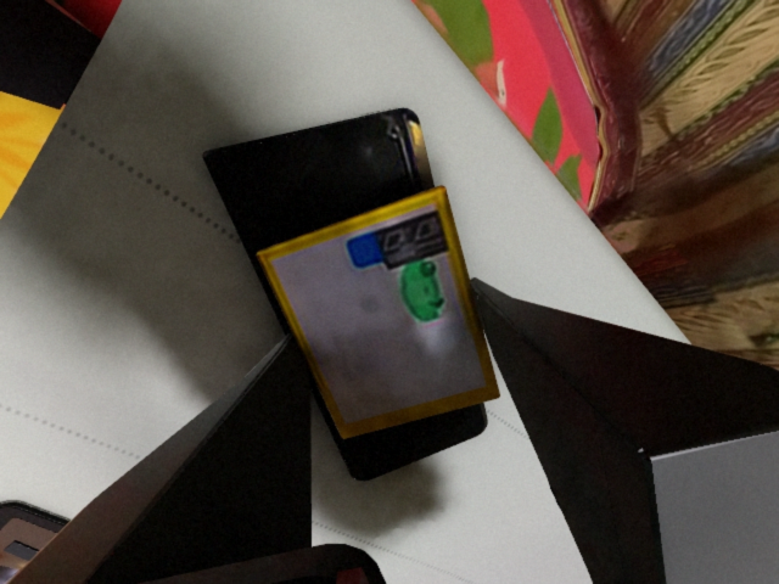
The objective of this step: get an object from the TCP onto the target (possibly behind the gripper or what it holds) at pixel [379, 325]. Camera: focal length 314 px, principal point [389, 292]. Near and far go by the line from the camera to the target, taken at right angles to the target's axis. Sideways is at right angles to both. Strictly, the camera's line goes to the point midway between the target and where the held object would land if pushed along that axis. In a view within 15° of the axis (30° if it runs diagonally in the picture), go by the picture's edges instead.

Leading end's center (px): [386, 325]
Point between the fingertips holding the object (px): [391, 339]
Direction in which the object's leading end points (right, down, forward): [0.03, -0.31, 0.95]
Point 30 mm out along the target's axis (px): [395, 362]
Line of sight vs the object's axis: 24.0°
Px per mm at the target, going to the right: 2.5
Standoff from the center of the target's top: 12.6 mm
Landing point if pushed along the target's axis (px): [380, 312]
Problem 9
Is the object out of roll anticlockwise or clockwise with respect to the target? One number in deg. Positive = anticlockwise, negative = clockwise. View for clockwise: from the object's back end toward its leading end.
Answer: 2.1
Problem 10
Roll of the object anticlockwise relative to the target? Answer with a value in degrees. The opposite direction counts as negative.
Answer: 2.1
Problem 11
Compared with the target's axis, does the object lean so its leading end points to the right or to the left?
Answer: Right
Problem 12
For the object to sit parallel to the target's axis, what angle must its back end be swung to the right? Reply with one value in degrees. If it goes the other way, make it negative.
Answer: 12.6
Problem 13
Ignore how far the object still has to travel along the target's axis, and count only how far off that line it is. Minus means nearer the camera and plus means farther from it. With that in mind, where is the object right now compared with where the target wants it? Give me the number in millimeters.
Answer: -4.9 mm
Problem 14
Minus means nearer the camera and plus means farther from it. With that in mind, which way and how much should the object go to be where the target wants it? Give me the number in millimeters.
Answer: +4.9 mm
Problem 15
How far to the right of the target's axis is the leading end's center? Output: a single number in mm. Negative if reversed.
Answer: 2.6
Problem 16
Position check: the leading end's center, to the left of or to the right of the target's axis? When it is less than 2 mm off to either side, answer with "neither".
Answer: Right
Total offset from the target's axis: 5.5 mm
